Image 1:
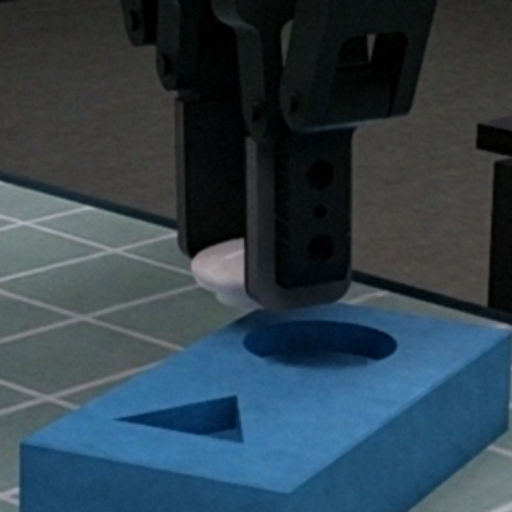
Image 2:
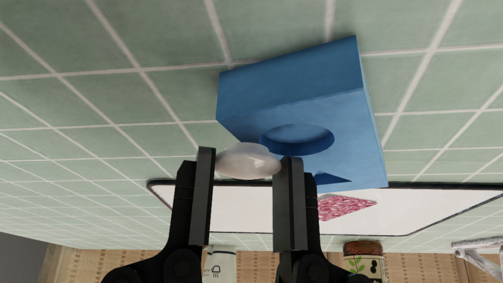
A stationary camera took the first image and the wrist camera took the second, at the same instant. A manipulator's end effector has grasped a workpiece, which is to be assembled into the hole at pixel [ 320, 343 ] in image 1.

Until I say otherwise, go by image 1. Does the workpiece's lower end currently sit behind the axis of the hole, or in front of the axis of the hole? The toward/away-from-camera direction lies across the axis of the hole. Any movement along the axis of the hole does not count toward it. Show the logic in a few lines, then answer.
Image 1: leading end at (260, 294), hole at (320, 343)
Image 2: leading end at (246, 150), hole at (296, 141)
Let g be the gap along the axis, d the offset away from image 1's camera, and s the offset to the right in image 1
s ≈ -13.2 mm
In image 1 it looks 10.3 mm out along the axis: 0.95 g + 0.3 d = 10.3
In image 2 it looks -21.4 mm across the axis (right is positive): -0.68 d + 0.74 s = -21.4
Solving: g = 5.4 mm, d = 17.1 mm
Answer: Behind
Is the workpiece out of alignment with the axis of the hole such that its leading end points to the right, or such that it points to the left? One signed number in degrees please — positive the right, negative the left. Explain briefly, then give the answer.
Leading end at (260, 294)
10 mm back along its center line: (259, 251)
If it were straight, that would be at (261, 250)
The difference has a component of 1.9 px to the left
At about 4.61 px/mm, that's 1.9 / 4.61 = 0.4 mm
Its back end leans asin(0.4 / 10) = 2° that way, so its leading end points to the right
Answer: 2
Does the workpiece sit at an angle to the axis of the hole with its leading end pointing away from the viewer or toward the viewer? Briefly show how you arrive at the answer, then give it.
Leading end at (260, 294)
10 mm back along its center line: (259, 251)
If it were straight, that would be at (261, 250)
The difference has a component of 0.5 px toward the viewer
At about 1.24 px/mm, that's 0.5 / 1.24 = 0.4 mm
Its back end leans asin(0.4 / 10) = 2° that way, so its leading end points away from the viewer
Answer: Away
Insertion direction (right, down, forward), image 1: [-0.04, 0.97, 0.23]
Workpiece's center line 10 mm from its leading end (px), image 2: (246, 172)
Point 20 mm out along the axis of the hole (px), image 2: (297, 185)
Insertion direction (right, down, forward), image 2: [0.03, -0.90, 0.43]
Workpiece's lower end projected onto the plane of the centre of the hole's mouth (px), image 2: (247, 139)
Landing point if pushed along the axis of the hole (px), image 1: (259, 318)
